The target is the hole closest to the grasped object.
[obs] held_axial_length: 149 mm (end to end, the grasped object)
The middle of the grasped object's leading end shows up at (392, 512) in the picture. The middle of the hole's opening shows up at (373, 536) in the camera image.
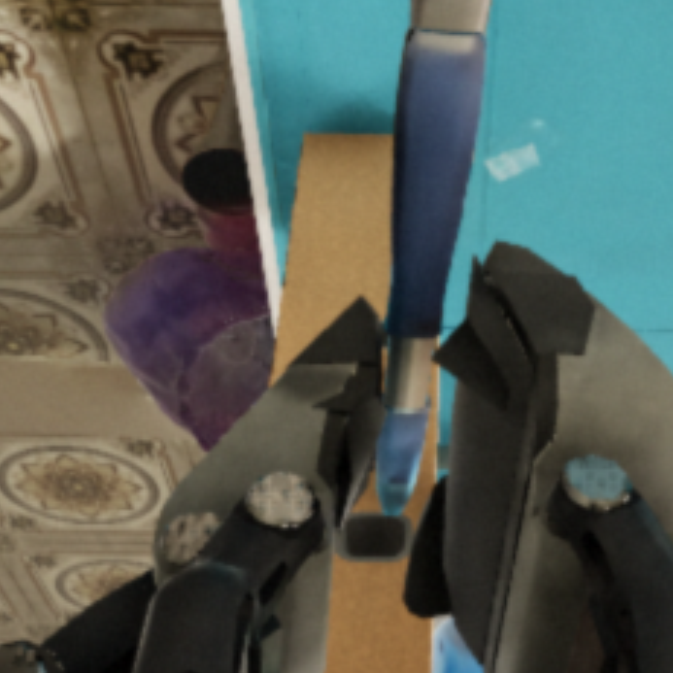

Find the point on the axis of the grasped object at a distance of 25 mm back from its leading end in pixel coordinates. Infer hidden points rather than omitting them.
(397, 460)
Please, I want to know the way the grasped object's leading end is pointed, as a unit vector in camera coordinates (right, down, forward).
[-0.09, 0.57, 0.82]
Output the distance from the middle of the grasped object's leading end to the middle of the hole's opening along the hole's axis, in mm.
7.3 mm
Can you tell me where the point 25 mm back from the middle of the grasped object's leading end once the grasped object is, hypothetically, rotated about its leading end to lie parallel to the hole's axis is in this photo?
(389, 445)
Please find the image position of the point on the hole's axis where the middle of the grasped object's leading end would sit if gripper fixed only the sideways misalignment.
(372, 519)
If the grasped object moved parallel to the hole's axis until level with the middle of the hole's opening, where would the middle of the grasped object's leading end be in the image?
(392, 529)
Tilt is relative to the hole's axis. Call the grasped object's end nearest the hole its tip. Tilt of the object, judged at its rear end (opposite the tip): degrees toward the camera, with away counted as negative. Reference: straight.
7°
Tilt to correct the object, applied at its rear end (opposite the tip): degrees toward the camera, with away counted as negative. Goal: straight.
-7°
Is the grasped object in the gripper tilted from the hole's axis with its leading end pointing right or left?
Left
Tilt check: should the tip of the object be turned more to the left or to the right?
right
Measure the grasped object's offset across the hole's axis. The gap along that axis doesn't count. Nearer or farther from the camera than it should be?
farther
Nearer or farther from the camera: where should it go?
nearer
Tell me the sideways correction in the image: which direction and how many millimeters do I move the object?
Left, 3.9 mm
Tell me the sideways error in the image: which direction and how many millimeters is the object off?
Right, 3.9 mm
